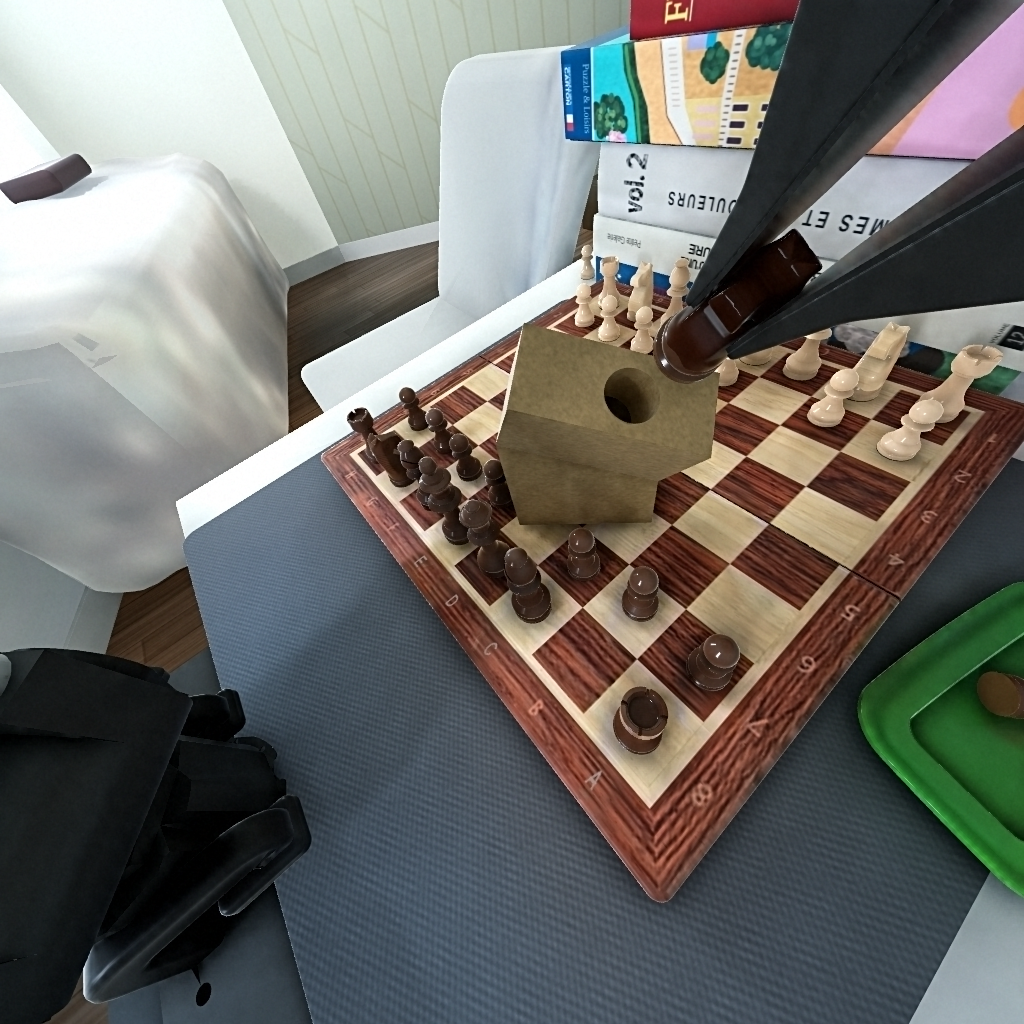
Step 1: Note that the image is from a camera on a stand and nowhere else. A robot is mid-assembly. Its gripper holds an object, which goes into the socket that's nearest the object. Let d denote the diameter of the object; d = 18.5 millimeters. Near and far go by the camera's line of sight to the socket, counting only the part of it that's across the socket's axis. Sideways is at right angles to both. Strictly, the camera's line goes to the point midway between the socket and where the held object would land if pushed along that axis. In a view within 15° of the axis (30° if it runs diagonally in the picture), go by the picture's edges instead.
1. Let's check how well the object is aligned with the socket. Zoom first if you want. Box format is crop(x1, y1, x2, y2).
crop(550, 130, 880, 460)
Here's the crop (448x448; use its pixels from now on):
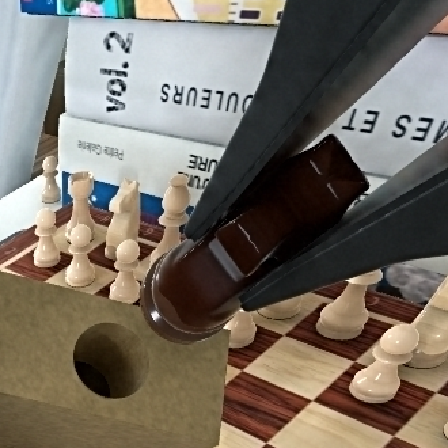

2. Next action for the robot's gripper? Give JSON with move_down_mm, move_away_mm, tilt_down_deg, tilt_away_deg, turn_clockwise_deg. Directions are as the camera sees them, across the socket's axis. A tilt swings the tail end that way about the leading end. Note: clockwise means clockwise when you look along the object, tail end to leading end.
{"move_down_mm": -1.5, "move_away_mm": -1.7, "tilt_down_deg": -2, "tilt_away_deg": 8, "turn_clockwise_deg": 0}
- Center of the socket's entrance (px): (111, 360)
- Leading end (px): (184, 298)
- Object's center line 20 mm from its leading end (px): (246, 245)
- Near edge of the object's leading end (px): (151, 330)
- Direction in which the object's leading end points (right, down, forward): [-0.06, 0.02, 1.00]
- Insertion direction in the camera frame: [-0.14, 0.14, 0.98]
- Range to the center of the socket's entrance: 14.6 cm
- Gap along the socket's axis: 28.4 mm
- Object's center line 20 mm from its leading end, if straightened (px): (254, 231)
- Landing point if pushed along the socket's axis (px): (120, 360)
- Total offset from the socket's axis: 2.2 mm
